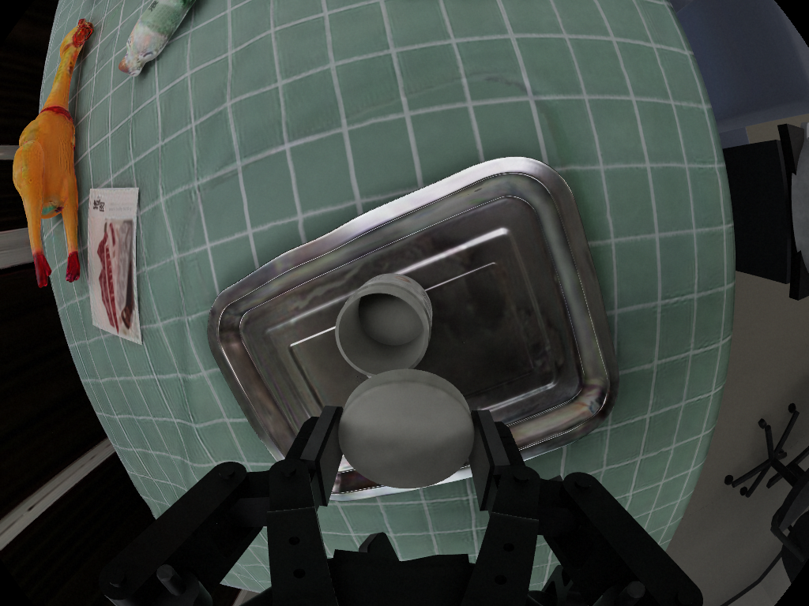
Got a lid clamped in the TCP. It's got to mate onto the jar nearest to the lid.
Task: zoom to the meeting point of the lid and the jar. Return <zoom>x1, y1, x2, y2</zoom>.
<zoom>300, 230, 580, 510</zoom>
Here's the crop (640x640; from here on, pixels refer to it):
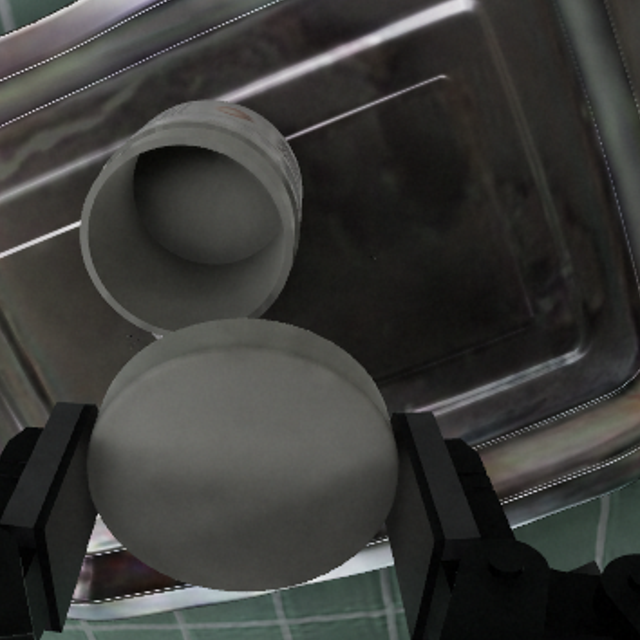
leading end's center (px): (243, 448)
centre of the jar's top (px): (184, 243)
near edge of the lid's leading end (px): (285, 322)
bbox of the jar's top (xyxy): [80, 137, 292, 339]
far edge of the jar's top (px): (160, 336)
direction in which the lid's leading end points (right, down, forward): [0.03, -0.24, 0.97]
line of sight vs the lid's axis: 35°
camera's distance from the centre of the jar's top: 15.9 cm
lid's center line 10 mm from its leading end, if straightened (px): (238, 481)
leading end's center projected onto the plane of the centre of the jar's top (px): (257, 359)
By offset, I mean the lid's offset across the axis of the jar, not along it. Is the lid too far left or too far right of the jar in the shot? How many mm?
Right, 22.1 mm
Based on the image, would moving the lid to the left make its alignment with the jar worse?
No
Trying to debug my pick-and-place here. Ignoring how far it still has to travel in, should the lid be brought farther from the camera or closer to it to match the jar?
Closer
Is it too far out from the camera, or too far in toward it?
Too far out from the camera, 22.1 mm.
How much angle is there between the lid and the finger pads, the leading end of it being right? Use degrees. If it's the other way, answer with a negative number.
0
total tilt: 4°
